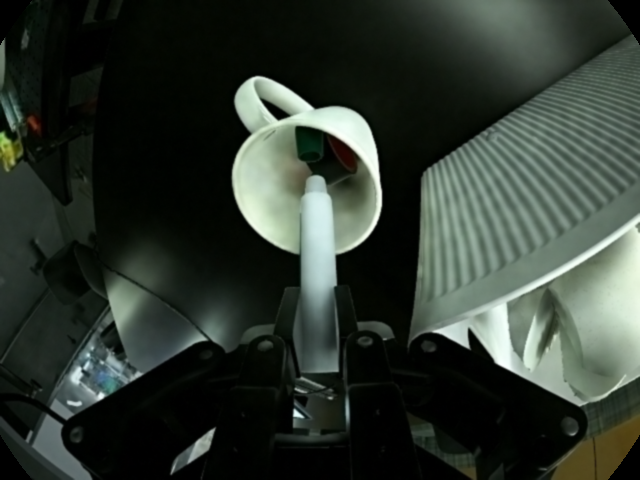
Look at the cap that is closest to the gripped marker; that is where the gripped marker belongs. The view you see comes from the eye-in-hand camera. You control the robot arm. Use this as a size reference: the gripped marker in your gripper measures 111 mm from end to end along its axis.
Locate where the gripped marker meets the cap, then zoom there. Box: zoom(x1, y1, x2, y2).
zoom(250, 130, 360, 240)
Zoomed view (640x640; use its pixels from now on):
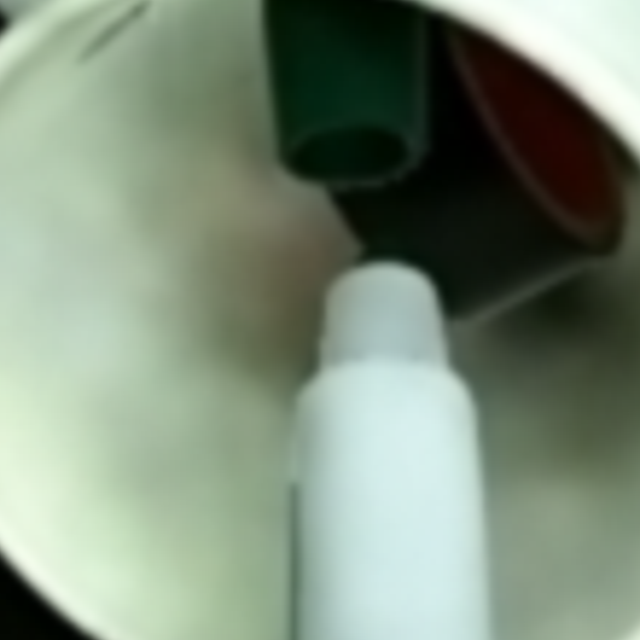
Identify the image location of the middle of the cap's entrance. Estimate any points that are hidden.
(351, 155)
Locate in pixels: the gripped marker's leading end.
(381, 244)
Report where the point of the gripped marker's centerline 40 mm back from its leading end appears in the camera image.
(388, 578)
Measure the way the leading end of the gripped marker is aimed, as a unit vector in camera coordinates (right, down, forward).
[-0.03, -0.90, 0.44]
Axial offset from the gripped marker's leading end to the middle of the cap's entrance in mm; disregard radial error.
12.6 mm
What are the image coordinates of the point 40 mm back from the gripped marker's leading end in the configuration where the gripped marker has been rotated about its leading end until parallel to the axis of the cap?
(393, 620)
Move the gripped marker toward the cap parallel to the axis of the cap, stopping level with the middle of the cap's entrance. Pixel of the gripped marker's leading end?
(377, 139)
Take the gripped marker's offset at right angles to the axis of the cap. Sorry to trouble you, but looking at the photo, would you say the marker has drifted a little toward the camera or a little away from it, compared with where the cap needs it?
toward
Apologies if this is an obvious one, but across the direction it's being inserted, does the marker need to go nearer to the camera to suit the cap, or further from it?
further
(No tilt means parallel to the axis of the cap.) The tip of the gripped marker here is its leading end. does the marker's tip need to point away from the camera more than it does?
no
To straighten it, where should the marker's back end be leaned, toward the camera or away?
It should be leaned away from the camera.
